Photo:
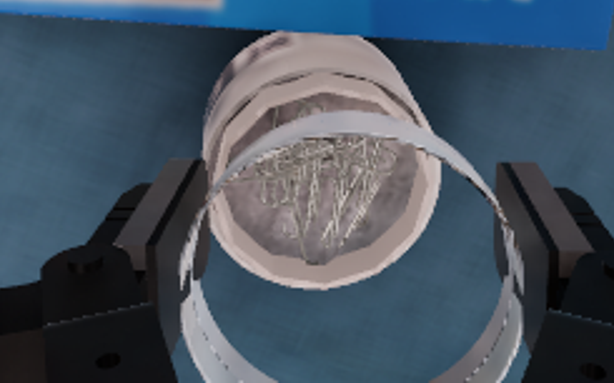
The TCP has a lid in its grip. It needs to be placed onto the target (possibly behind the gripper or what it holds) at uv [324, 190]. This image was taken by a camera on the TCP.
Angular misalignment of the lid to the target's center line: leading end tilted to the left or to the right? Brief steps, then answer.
Leading end at x=350, y=259
10 mm back along its center line: x=350, y=289
If it were straight, that would be at x=358, y=293
The difference has a component of 7.1 px to the left
At about 5.84 px/mm, that's 7.1 / 5.84 = 1.2 mm
Its rear end leans asin(1.2 / 10) = 7° that way, so its leading end points to the right
So: right

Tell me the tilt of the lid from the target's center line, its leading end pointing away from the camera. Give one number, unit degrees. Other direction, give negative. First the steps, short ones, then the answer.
If it were straight, the lid would be seen about 34° from end-on
It's seen about 28° from end-on
Its rear end leans 34 - 28 = 6° nearer to the camera, so its leading end points further from the camera
So: 6

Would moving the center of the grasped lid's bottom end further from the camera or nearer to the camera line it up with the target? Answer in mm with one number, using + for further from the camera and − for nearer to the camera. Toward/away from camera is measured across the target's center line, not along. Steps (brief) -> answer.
Leading end at x=350, y=259, target at x=324, y=190
Gap along the axis ≈ 33.1 mm
Pushed straight on, it lands at x=328, y=175
Its miss has a component of 14.1 px nearer to the camera
Scale that way ≈ 3.99 px/mm
Offset = 14.1 / 3.99 = 3.5 mm
So: 3.5

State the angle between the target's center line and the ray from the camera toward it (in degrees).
29

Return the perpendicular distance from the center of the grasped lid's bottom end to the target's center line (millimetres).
3.9
